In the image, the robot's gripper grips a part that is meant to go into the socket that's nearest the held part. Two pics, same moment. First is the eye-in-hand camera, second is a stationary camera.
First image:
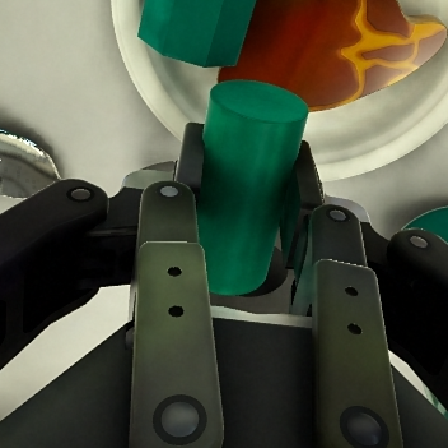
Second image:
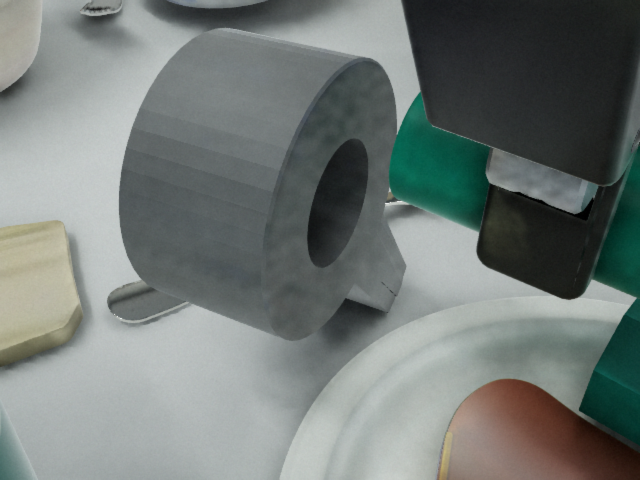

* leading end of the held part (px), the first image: (224, 264)
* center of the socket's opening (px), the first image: (245, 264)
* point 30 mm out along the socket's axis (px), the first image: (252, 198)
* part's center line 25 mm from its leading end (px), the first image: (238, 201)
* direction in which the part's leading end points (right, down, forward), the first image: [-0.19, 0.89, 0.42]
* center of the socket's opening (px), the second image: (339, 204)
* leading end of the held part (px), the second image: (420, 138)
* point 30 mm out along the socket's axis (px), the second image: (460, 240)
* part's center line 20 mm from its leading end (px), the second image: (504, 170)
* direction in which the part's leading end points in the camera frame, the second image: [-0.83, -0.38, 0.41]
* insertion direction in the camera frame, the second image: [-0.88, -0.28, 0.38]
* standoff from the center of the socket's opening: 16.0 mm
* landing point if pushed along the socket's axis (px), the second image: (355, 122)
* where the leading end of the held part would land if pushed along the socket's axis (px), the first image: (221, 300)

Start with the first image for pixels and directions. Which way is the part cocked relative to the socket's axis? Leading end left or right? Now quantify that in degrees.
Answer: 6 degrees left

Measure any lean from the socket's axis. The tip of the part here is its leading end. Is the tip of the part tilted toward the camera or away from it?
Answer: toward

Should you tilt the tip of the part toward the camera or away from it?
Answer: away

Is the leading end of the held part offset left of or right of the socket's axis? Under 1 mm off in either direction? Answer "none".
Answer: left

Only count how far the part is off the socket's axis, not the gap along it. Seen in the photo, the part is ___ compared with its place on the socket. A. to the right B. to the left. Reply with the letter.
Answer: B

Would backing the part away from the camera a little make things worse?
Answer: No

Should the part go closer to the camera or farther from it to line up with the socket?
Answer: Farther
